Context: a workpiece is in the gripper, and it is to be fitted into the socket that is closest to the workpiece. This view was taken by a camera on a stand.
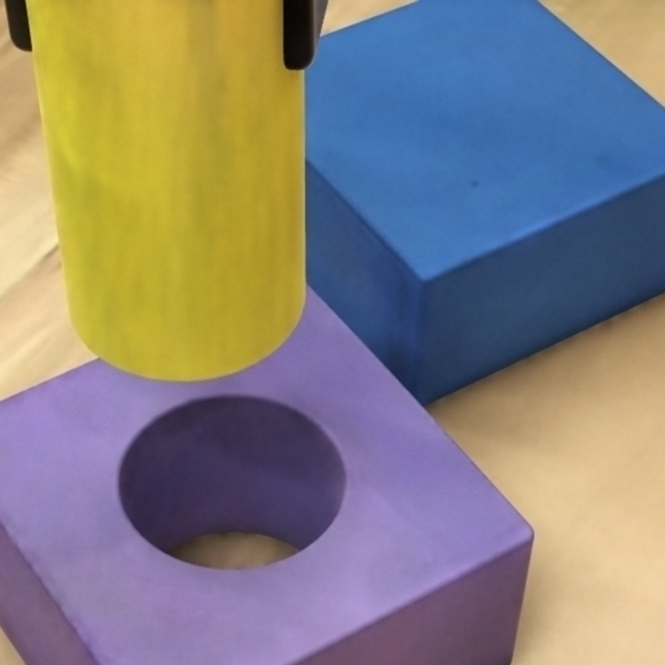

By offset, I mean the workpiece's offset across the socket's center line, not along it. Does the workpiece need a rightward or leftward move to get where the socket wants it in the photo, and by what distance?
Rightward, 7.1 mm

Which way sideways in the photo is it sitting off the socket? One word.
left

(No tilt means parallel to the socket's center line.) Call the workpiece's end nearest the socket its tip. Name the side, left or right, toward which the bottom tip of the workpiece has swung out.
right

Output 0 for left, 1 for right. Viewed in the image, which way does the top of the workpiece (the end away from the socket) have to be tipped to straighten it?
1

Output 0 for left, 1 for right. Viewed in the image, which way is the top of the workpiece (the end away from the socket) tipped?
0

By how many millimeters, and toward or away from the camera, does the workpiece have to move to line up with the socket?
8.7 mm toward the camera.

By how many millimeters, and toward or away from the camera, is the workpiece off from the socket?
8.7 mm away from the camera.
